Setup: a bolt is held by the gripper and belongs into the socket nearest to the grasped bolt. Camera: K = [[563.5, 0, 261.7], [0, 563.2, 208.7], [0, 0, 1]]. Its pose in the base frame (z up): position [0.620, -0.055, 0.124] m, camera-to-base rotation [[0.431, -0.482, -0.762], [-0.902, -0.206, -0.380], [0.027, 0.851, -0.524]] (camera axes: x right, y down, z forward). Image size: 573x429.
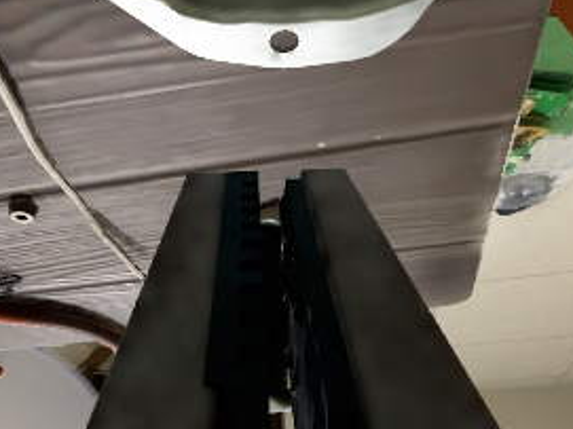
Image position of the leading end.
(266, 221)
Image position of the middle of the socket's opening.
(284, 41)
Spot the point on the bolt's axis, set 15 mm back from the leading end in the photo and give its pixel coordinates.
(270, 326)
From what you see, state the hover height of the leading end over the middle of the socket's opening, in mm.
27
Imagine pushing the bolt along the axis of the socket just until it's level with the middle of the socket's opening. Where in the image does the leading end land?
(261, 86)
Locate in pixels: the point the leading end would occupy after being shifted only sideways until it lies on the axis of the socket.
(293, 183)
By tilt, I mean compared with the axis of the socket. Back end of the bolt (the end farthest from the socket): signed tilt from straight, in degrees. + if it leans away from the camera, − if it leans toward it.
15°
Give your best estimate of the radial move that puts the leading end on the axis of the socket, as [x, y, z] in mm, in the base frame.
[10.4, 1.1, 0.0]
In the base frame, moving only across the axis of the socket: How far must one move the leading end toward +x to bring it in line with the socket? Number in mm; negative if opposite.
10
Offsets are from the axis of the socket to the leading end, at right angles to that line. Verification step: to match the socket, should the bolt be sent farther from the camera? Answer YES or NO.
NO
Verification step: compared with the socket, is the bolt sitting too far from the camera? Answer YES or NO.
YES
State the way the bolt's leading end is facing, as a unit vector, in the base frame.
[0.24, 0.12, -0.96]
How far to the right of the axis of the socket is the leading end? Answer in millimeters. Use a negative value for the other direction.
-4
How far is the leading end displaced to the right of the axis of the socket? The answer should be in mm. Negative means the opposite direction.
-4
